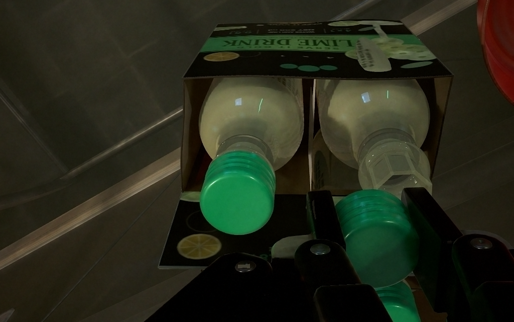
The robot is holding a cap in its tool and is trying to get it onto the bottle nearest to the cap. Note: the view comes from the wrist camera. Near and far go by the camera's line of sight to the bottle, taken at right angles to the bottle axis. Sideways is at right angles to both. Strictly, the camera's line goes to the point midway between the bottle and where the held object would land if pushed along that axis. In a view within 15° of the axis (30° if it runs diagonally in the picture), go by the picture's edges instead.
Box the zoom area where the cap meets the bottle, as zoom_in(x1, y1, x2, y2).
zoom_in(240, 60, 480, 300)
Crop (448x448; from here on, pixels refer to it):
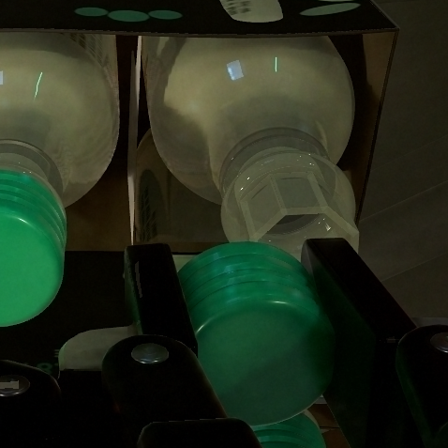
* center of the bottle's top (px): (303, 254)
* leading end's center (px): (238, 303)
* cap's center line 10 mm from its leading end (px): (248, 338)
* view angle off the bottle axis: 32°
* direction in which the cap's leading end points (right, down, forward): [0.01, -0.45, 0.89]
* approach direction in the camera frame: [0.06, -0.44, 0.89]
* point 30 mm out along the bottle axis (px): (340, 354)
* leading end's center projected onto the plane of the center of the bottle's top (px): (229, 269)
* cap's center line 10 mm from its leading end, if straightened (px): (245, 337)
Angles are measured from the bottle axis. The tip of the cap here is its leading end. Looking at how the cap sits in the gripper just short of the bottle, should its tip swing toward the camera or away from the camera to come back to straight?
Its tip should swing 2° away from the camera.
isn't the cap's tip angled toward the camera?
yes
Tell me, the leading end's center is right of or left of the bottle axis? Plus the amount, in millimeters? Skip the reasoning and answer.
13.1 mm left
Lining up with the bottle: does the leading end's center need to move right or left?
right
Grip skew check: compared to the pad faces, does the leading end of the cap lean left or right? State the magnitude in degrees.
0°
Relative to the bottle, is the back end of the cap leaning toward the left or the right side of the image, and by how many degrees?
Toward the right side, 2 degrees
